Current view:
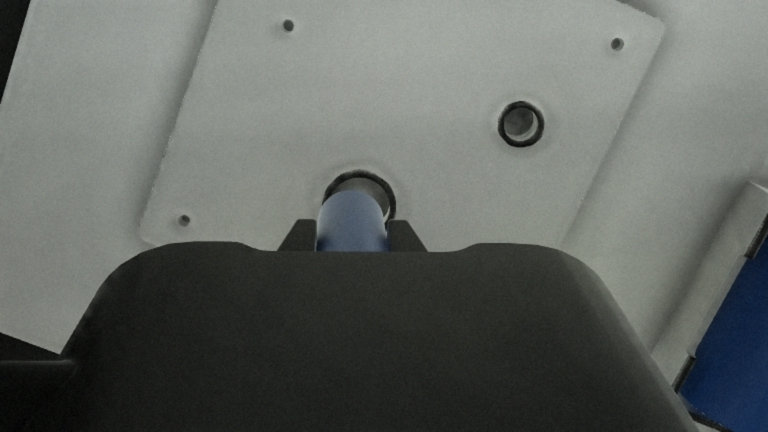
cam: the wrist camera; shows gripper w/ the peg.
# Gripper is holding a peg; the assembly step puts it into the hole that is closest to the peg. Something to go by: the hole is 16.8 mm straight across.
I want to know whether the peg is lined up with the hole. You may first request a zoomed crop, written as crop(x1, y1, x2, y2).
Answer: crop(230, 100, 450, 320)
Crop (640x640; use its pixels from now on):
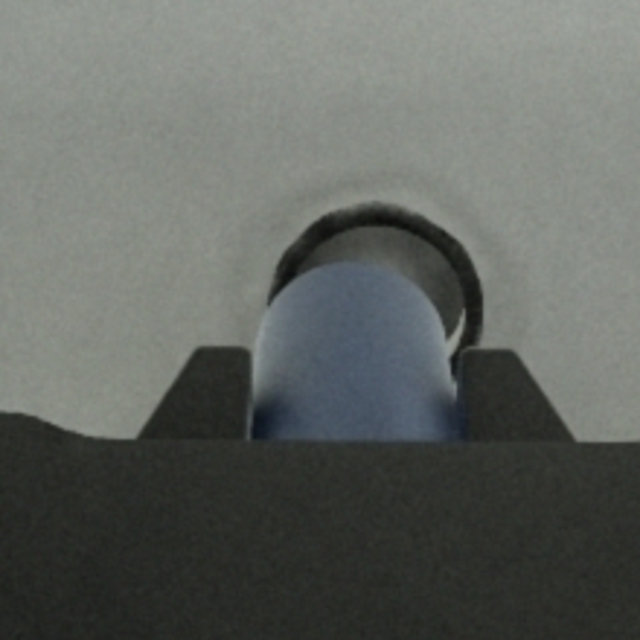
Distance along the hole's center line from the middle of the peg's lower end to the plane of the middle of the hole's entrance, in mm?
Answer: 34 mm
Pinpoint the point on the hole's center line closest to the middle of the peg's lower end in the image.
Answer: [360, 421]
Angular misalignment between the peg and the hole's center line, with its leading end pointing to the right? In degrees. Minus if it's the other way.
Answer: -3.4
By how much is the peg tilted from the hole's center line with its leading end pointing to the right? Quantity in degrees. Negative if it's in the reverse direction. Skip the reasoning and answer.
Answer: -3.4
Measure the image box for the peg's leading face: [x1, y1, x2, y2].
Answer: [256, 260, 445, 440]
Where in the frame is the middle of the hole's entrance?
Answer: [376, 311]
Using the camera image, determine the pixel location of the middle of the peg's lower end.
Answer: [351, 351]
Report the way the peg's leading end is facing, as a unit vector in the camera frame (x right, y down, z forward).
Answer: [-0.05, -0.28, 0.96]
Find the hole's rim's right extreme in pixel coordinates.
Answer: [465, 312]
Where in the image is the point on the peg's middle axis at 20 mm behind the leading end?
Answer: [354, 428]
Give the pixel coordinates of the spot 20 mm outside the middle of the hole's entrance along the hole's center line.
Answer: [367, 372]
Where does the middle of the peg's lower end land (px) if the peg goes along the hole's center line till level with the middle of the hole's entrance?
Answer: [369, 250]
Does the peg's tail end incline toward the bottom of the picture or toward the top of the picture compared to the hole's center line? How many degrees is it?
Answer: down, 0.5°
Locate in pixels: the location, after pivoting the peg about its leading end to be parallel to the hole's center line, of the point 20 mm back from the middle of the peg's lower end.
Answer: [338, 426]
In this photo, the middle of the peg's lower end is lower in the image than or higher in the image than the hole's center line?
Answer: higher
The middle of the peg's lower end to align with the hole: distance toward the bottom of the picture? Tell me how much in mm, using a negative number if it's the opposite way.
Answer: 6
